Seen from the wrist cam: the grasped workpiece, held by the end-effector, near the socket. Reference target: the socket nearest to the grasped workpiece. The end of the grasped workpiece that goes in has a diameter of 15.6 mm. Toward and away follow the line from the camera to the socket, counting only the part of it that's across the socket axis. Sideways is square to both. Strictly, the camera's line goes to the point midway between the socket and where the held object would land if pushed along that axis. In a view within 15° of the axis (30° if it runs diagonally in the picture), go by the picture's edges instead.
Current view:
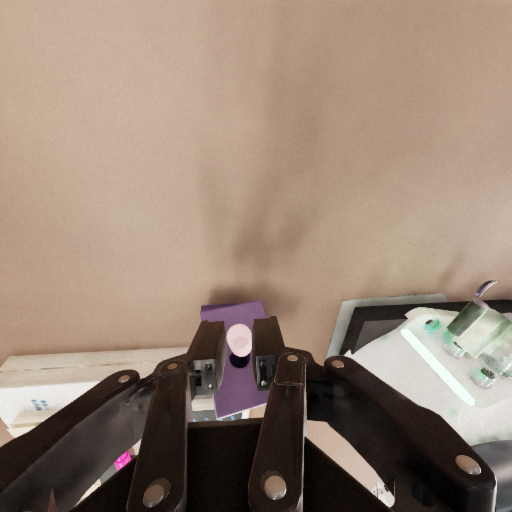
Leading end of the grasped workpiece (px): x=241, y=345
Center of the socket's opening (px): x=239, y=356
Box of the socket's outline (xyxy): [229, 346, 250, 368]
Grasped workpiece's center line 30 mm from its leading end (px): x=239, y=336
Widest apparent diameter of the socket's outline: 22 px
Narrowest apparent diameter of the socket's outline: 21 px
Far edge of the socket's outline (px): x=243, y=347
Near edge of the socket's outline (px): x=235, y=367
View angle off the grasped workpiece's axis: 10°
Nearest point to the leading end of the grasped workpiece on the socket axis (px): x=242, y=349
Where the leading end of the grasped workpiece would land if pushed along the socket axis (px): x=238, y=352
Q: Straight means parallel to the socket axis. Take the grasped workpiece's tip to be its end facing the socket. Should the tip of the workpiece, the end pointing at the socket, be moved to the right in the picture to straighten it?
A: No
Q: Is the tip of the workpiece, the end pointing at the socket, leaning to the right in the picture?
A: Yes
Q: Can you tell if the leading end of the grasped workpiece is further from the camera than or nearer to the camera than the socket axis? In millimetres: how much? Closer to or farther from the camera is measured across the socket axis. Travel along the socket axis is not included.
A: Further, 3 mm
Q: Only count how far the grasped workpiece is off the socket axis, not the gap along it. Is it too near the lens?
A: No
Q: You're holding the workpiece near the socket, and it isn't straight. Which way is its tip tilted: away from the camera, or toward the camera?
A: away
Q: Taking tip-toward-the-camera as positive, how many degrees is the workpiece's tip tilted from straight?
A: -9 degrees
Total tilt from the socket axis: 11°
